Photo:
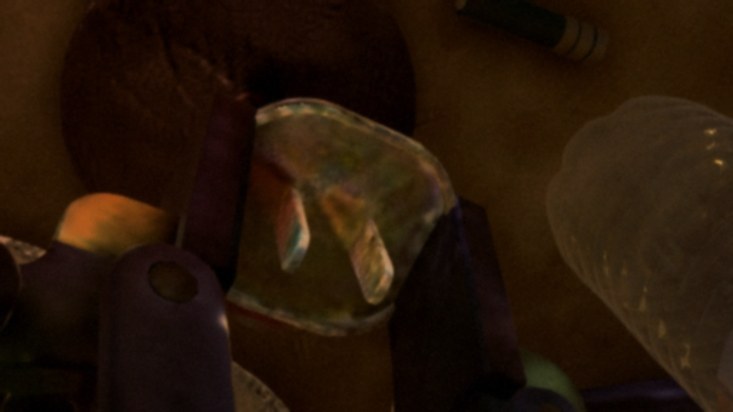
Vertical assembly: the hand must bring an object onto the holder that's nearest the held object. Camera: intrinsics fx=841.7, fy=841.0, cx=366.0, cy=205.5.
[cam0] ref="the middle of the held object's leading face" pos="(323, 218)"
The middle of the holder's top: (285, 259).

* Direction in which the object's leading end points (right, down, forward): [-0.17, -0.39, 0.91]
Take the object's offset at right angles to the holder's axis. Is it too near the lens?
Yes
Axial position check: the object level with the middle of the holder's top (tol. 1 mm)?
No
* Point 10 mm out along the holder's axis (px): (292, 286)
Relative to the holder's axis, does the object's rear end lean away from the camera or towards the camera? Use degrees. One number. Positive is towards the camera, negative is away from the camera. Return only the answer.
1
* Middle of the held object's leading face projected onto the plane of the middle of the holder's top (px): (308, 180)
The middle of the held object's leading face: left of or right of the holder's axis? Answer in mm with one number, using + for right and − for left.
7.8
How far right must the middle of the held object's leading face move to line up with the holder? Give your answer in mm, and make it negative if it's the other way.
-7.8
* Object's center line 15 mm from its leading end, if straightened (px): (340, 262)
